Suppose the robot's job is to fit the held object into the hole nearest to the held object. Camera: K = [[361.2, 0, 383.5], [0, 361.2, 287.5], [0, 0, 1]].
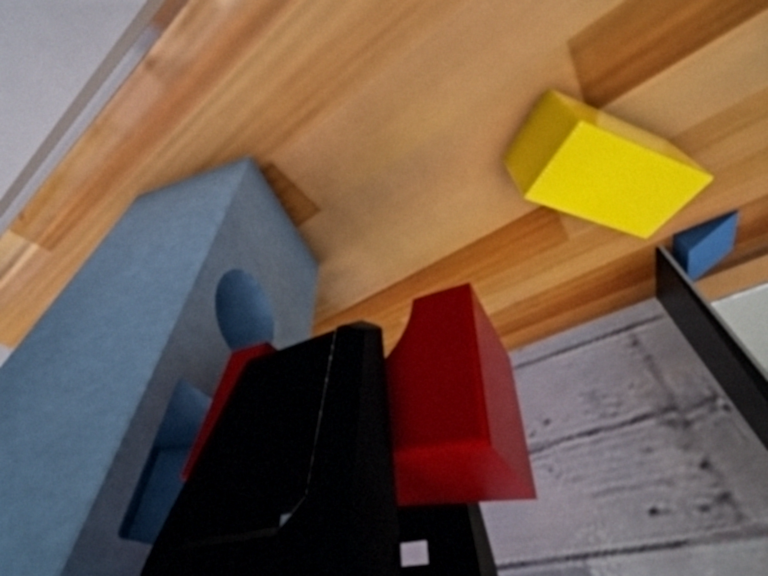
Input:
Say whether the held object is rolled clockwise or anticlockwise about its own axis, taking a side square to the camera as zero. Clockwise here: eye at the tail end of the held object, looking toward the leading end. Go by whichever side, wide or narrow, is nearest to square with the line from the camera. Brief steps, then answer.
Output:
Across its leading end, its midline runs from [235, 497] to [271, 378]
Square to the camera, that would run from [258, 496] to [253, 372]
So it's rolled about 27° clockwise
Final answer: Clockwise
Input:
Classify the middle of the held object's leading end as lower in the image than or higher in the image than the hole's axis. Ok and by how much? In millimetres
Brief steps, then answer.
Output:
Leading end at [255, 431], hole at [204, 469]
Gap along the axis ≈ 10.8 mm
Pushed straight in, it lands at [217, 438]
Its miss has a component of 28.6 px toward the top of the picture
Scale that way ≈ 4.5 px/mm
Offset = 28.6 / 4.5 = 6.4 mm
Final answer: Higher, 6.4 mm
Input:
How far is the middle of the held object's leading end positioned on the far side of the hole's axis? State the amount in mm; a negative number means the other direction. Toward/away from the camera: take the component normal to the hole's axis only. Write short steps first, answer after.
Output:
Leading end at [255, 431], hole at [204, 469]
Gap along the axis ≈ 10.8 mm
Pushed straight in, it lands at [217, 438]
Its miss has a component of 13.0 px further from the camera
Scale that way ≈ 2.96 px/mm
Offset = 13.0 / 2.96 = 4.4 mm
Final answer: +4.4
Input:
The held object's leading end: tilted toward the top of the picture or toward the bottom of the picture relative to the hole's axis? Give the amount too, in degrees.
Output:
Up, 1°
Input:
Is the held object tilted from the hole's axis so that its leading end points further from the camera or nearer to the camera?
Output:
Further
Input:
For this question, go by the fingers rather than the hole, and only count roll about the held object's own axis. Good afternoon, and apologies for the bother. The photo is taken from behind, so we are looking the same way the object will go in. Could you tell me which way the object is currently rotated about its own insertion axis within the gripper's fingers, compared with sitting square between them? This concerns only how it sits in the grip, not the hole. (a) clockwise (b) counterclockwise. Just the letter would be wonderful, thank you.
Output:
a
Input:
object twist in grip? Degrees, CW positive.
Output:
+2°
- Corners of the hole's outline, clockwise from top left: [179, 376], [256, 430], [229, 561], [115, 537]
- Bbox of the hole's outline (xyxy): [115, 376, 256, 561]
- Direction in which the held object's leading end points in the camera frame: [-0.88, 0.28, 0.39]
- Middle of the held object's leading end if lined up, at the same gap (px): [245, 462]
